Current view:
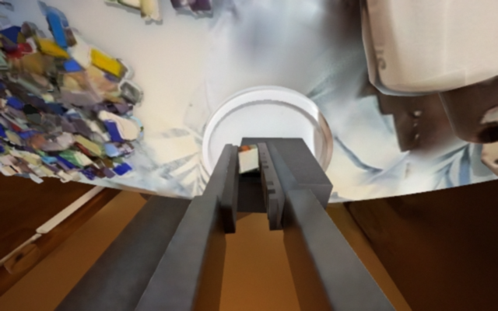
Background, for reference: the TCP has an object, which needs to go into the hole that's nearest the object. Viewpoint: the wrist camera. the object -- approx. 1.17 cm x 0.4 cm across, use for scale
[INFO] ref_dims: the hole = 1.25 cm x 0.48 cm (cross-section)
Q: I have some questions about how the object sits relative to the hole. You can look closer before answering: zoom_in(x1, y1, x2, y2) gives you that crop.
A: zoom_in(200, 110, 300, 210)
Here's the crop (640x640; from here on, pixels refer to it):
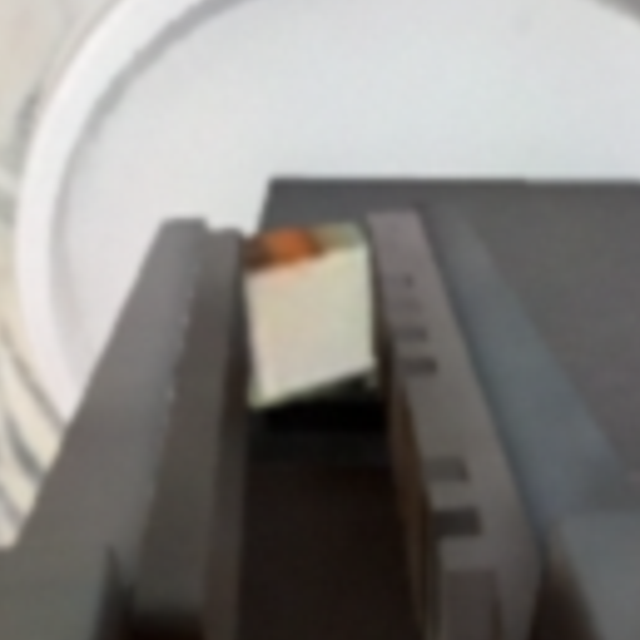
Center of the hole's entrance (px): (331, 415)
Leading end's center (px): (312, 384)
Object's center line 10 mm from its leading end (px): (311, 284)
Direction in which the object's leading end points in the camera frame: [0.01, 0.88, 0.48]
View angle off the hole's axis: 54°
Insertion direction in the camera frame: [0.01, 0.88, 0.48]
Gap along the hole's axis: 3.7 mm
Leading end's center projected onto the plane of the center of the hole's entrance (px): (312, 418)
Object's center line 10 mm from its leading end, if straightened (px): (310, 283)

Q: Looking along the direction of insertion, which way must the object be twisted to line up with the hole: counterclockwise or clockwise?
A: clockwise

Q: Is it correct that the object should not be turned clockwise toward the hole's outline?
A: No

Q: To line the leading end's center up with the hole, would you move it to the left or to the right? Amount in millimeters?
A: Right, 1.7 mm

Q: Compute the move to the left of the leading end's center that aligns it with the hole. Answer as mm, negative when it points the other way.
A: -1.7

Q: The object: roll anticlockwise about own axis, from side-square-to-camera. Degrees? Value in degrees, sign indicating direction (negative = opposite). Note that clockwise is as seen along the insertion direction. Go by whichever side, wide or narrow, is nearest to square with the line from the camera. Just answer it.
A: 16

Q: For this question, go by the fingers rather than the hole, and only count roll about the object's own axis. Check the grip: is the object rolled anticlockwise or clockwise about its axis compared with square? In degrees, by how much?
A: Anticlockwise, 15°
